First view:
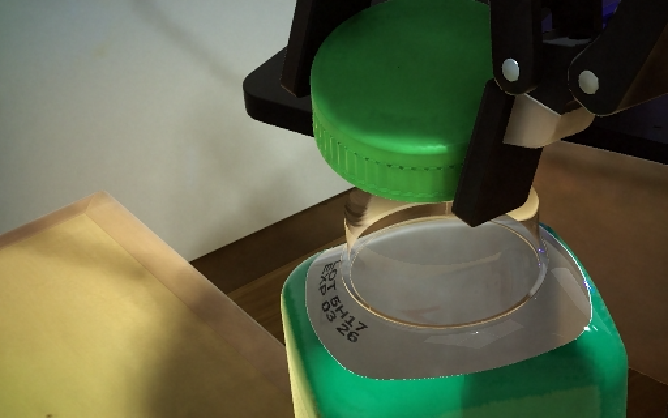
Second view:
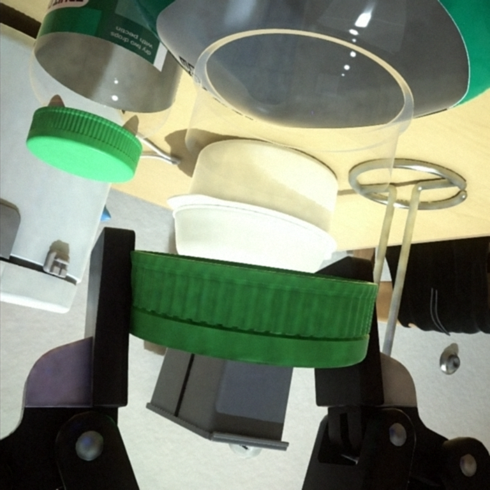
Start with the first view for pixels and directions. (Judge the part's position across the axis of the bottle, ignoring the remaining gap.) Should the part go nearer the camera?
Yes

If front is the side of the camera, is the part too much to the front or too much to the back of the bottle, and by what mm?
Too much to the back, 1.3 mm.

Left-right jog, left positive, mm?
-2.2 mm

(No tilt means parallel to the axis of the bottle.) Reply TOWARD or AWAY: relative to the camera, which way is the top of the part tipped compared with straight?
TOWARD

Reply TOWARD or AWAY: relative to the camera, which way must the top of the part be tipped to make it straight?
AWAY

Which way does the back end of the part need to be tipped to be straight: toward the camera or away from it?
The back end needs to be tipped away from the camera.
